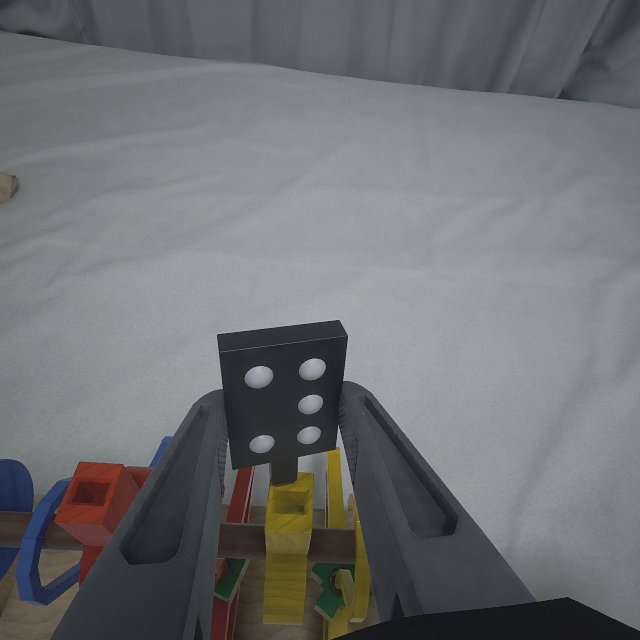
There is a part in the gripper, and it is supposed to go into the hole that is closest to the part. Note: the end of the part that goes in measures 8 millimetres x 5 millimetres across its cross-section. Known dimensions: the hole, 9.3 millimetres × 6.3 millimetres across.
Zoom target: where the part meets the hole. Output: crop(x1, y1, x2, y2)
crop(240, 400, 390, 550)
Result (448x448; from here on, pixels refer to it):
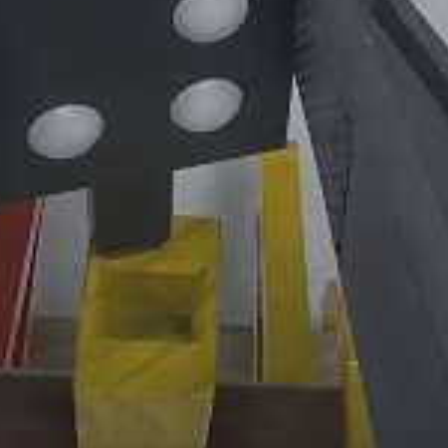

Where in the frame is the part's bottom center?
[129, 243]

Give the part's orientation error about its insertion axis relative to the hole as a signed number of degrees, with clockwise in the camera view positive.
-16°

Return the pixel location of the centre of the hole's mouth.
[150, 299]

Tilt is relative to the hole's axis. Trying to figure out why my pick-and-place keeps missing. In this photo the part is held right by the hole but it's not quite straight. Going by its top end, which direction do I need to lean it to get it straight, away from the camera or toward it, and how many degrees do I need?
Toward the camera, 14°

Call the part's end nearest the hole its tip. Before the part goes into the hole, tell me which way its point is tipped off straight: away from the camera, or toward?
Toward

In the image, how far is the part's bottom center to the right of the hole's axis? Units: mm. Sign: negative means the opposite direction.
-2.4

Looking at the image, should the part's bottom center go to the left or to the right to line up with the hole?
right

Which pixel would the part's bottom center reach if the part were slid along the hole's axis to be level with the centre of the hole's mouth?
[129, 252]

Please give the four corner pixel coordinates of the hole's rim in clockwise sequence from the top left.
[105, 261], [200, 267], [197, 337], [98, 332]

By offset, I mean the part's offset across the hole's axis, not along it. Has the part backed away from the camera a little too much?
Yes

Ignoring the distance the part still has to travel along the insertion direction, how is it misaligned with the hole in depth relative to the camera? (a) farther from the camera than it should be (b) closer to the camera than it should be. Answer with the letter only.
a

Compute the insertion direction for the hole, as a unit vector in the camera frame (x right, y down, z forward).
[-0.07, 0.66, 0.74]

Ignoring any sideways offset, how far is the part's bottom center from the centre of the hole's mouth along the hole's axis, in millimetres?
2.4 mm

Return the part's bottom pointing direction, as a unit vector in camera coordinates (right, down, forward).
[-0.05, 0.82, 0.57]

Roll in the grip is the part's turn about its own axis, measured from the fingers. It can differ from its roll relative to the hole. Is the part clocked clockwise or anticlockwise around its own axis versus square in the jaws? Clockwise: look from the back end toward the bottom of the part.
anticlockwise

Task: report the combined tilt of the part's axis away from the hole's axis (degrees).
14 deg
